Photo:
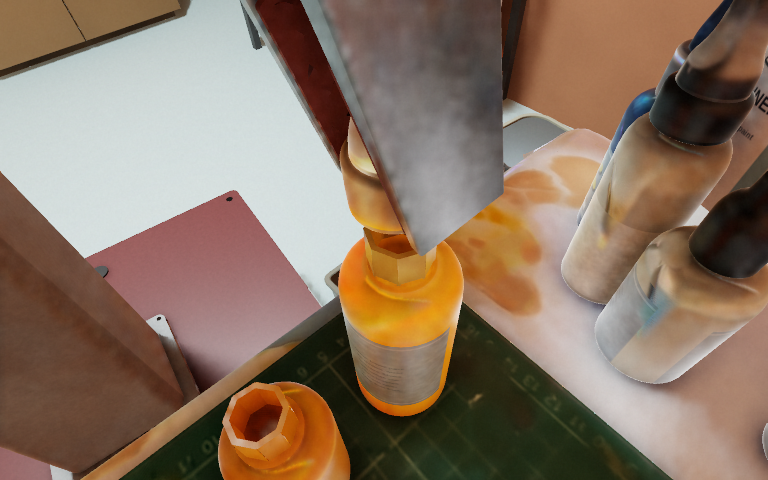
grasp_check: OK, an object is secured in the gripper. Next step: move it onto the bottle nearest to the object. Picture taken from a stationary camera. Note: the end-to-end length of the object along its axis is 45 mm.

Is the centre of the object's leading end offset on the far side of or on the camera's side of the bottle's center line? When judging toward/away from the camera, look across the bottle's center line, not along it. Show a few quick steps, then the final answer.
Bottom at [396, 196], bottle at [400, 229]
Gap along the axis ≈ 7.3 mm
Pushed straight on, it lands at [397, 217]
Its miss has a component of 12.0 px away from the camera
Scale that way ≈ 3.08 px/mm
Offset = 12.0 / 3.08 = 3.9 mm
Answer: Far side
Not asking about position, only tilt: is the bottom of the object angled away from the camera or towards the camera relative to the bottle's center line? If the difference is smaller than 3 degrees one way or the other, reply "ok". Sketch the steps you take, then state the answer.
If it were straight, the object would be seen about 45° from end-on
It's seen about 43° from end-on
Its tail end leans 45 - 43 = 2° towards the camera, so its bottom points away from the camera
Answer: ok
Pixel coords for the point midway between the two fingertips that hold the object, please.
[412, 176]
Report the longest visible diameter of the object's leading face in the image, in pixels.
98
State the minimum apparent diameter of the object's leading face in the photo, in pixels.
72
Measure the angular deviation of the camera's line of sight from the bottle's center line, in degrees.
41
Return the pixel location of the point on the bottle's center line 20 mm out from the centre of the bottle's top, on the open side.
[399, 164]
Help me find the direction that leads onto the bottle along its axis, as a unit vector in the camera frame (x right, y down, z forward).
[0.04, 0.64, 0.77]
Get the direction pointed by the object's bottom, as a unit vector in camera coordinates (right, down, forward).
[0.10, 0.60, 0.80]
